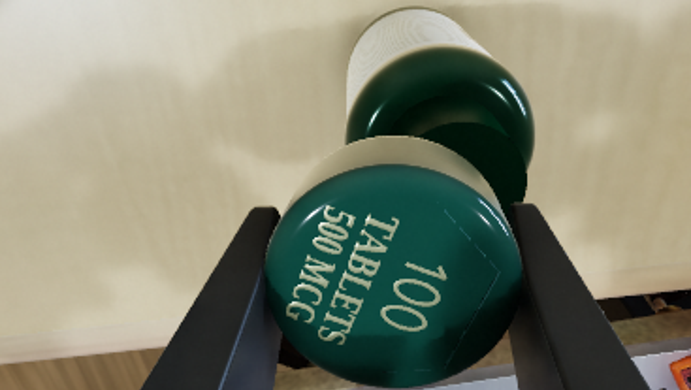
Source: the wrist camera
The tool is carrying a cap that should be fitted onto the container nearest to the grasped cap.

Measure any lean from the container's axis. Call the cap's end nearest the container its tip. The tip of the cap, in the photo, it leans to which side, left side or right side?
right
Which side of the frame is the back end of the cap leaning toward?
Left
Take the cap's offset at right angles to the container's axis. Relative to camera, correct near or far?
Far
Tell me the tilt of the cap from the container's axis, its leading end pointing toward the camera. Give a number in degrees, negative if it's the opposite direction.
-5
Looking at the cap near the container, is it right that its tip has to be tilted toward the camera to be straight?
Yes
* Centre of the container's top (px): (457,189)
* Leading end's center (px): (394,239)
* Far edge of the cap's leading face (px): (419,326)
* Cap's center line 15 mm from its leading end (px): (392,283)
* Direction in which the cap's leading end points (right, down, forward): [0.03, -0.41, 0.91]
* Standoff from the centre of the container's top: 22 mm
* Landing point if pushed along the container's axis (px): (387,187)
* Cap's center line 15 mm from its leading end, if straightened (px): (400,289)
